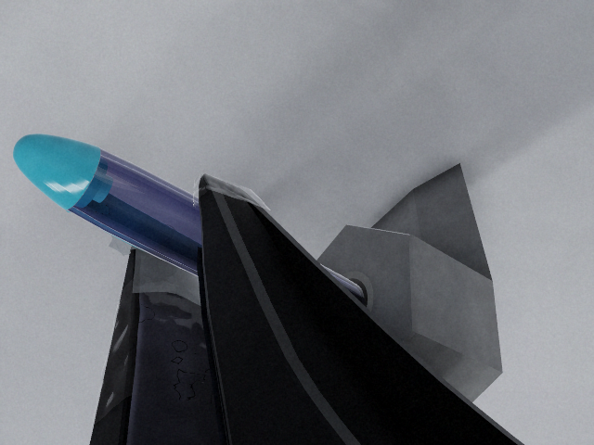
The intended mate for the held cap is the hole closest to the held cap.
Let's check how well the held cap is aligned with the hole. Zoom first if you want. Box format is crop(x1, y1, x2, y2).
crop(300, 250, 440, 390)
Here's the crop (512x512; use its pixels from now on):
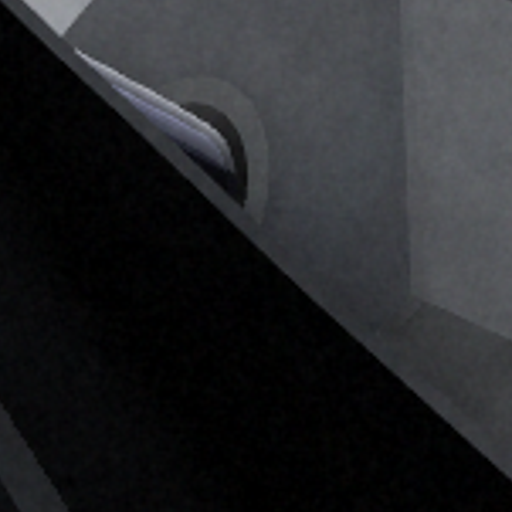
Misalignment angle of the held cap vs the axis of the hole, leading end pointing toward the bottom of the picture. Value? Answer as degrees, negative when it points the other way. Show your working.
Leading end at [154, 221]
10 mm back along its center line: [18, 152]
If it were straight, that would be at [14, 158]
The difference has a component of 7.7 px toward the top of the picture
At about 19.65 px/mm, that's 7.7 / 19.65 = 0.4 mm
Its rear end leans asin(0.4 / 10) = 2° that way, so its leading end points toward the bottom of the picture
Answer: +2
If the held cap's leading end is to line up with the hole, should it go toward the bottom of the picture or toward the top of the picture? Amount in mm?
up, 0.7 mm
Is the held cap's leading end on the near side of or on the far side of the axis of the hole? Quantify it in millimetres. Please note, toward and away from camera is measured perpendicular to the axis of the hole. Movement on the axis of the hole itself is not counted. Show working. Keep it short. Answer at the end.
Leading end at [154, 221], hole at [163, 211]
Gap along the axis ≈ 3.3 mm
Pushed straight in, it lands at [198, 241]
Its miss has a component of 44.5 px to the near side
Scale that way ≈ 11.73 px/mm
Offset = 44.5 / 11.73 = 3.8 mm
Answer: near side, 3.8 mm
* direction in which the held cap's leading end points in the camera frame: [0.73, 0.43, 0.54]
